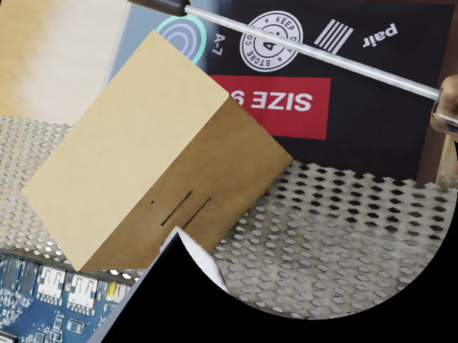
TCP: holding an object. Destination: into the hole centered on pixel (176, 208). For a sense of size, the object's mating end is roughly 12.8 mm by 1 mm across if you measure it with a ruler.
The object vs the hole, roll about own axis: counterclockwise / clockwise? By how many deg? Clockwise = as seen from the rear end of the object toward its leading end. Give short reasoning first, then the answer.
Across its leading end, its midline runs from (158, 248) to (174, 222)
Matched to the hole, that would run from (156, 248) to (177, 222)
So it's rolled about 14° counterclockwise
So: counterclockwise, 14 degrees
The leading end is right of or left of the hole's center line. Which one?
left
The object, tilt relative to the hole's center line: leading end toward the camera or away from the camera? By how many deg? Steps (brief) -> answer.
If it were straight, the object would be seen about 67° from end-on
It's seen about 59° from end-on
Its rear end leans 67 - 59 = 8° toward the camera, so its leading end points away from the camera
So: away, 8 degrees
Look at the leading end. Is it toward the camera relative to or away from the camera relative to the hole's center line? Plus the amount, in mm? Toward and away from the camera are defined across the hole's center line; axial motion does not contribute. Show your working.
Leading end at (166, 235), hole at (176, 208)
Gap along the axis ≈ 1.3 mm
Pushed straight in, it lands at (163, 232)
Its miss has a component of 9.9 px away from the camera
Scale that way ≈ 1.46 px/mm
Offset = 9.9 / 1.46 = 6.8 mm
So: away, 6.8 mm
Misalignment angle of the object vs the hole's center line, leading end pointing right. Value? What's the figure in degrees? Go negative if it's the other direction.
0
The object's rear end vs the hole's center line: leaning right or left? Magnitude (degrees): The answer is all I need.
0 degrees
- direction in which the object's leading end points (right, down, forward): [-0.63, -0.58, 0.52]
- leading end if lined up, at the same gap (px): (179, 211)
